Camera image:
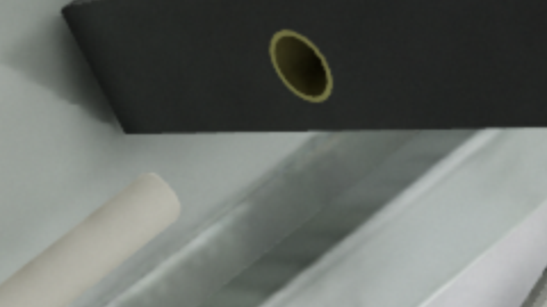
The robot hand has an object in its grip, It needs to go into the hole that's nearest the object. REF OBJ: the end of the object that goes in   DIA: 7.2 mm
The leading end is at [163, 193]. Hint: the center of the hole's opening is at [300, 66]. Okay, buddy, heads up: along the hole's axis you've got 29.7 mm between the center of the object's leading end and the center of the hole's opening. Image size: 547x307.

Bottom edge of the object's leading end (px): [181, 215]
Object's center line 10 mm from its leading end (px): [103, 240]
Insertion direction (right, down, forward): [0.79, -0.54, 0.29]
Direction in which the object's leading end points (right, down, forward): [0.78, -0.59, 0.21]
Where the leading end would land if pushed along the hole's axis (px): [329, 74]
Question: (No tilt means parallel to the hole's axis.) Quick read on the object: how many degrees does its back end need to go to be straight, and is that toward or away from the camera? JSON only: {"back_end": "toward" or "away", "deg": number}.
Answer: {"back_end": "toward", "deg": 5}
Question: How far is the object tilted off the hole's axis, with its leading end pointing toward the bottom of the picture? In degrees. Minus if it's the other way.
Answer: -2
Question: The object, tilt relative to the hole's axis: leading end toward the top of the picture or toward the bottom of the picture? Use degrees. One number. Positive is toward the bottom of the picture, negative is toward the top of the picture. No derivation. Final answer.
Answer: -2
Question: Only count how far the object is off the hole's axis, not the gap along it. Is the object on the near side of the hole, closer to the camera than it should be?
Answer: Yes
